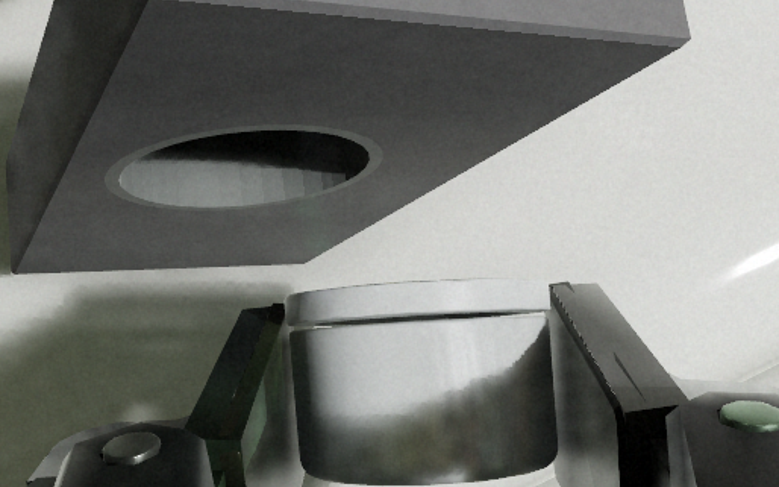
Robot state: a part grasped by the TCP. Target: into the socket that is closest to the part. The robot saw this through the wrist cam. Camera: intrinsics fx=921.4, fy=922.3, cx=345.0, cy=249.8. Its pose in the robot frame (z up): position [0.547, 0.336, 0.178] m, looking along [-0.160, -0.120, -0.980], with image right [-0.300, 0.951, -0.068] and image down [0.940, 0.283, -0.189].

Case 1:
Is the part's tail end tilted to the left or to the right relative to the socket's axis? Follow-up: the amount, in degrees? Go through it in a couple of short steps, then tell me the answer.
Leading end at [414, 289]
20 mm back along its center line: [425, 463]
If it were straight, that would be at [439, 463]
The difference has a component of 11.9 px to the left
At about 8.75 px/mm, that's 11.9 / 8.75 = 1.4 mm
Its tail end leans asin(1.4 / 20) = 4° that way, so its leading end points to the right
Answer: 4 deg left
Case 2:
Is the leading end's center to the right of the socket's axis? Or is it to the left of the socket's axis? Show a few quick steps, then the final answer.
Leading end at [414, 289], socket at [246, 173]
Gap along the axis ≈ 18.8 mm
Pushed straight in, it lands at [393, 137]
Its miss has a component of 150.2 px to the right
Scale that way ≈ 7.99 px/mm
Offset = 150.2 / 7.99 = 18.8 mm
Answer: Right
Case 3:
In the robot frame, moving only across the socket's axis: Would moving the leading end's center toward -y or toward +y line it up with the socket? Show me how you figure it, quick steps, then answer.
Move to the right ≈ -18.8 mm, along [-0.42, 0.91, -0.06]
Move further from the camera ≈ 7.4 mm, along [0.03, -0.06, -1.00]
y: -18.8 × 0.91 + 7.4 × -0.06 = -17.6 mm
Answer: -y
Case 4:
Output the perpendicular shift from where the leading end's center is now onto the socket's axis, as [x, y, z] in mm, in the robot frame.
[8.0, -17.5, -6.2]
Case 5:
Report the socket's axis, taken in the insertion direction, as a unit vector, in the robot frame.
[-0.91, -0.42, 0.00]
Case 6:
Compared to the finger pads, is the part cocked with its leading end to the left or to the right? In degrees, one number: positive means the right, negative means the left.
0
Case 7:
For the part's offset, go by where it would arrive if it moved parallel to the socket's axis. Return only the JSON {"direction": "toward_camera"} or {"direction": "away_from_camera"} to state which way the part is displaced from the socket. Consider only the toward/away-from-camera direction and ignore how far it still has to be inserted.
{"direction": "toward_camera"}
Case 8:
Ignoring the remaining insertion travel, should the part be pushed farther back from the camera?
Yes.
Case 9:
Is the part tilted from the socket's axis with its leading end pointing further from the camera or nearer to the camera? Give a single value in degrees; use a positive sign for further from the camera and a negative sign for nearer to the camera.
-5
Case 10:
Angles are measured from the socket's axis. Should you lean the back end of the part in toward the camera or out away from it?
toward
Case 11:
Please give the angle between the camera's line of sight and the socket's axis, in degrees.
73
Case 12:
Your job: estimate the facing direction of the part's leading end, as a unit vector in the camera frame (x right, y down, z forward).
[-0.06, -0.99, 0.11]
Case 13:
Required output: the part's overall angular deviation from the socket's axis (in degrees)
7
